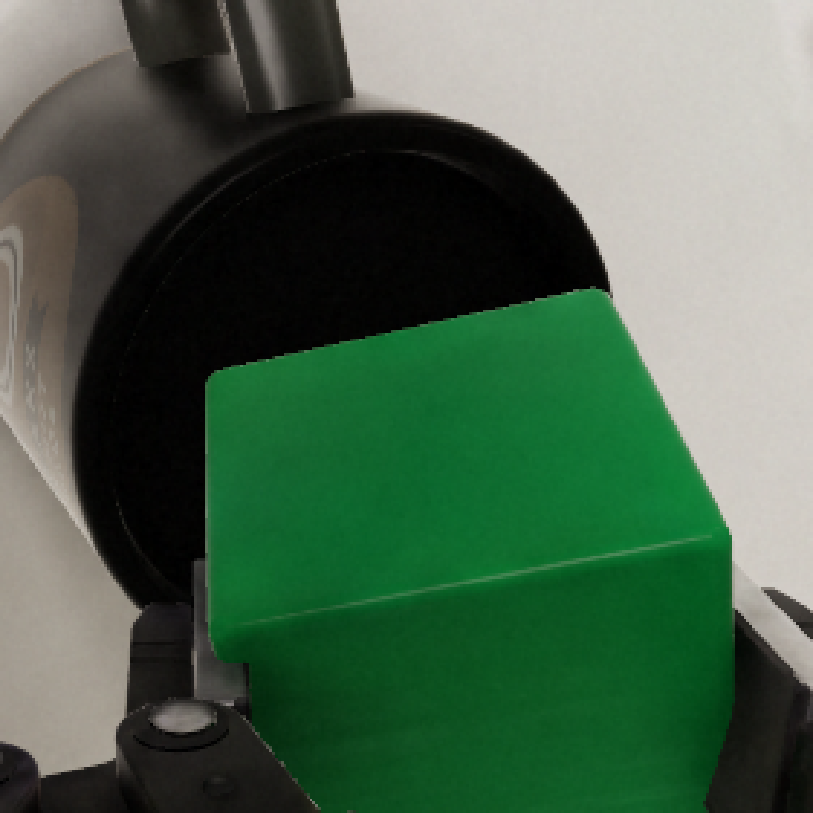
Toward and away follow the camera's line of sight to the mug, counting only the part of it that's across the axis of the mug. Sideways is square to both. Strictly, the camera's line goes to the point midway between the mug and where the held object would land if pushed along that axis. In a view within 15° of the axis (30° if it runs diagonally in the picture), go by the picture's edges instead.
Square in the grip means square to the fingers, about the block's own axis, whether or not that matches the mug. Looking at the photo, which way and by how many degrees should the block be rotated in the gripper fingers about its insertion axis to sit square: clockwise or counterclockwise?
clockwise, 12°
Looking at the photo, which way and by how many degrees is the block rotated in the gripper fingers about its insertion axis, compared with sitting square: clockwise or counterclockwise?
counterclockwise, 12°
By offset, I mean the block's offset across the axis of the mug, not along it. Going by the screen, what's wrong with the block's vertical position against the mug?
It's low
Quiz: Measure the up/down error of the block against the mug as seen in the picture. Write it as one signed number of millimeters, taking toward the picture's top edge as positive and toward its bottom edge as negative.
-1.4 mm
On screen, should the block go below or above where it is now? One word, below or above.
above
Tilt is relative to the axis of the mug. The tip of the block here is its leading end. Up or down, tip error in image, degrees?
Up 21°
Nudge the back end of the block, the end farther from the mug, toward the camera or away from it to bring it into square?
Away from it
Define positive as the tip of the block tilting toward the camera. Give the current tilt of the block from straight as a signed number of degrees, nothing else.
-6
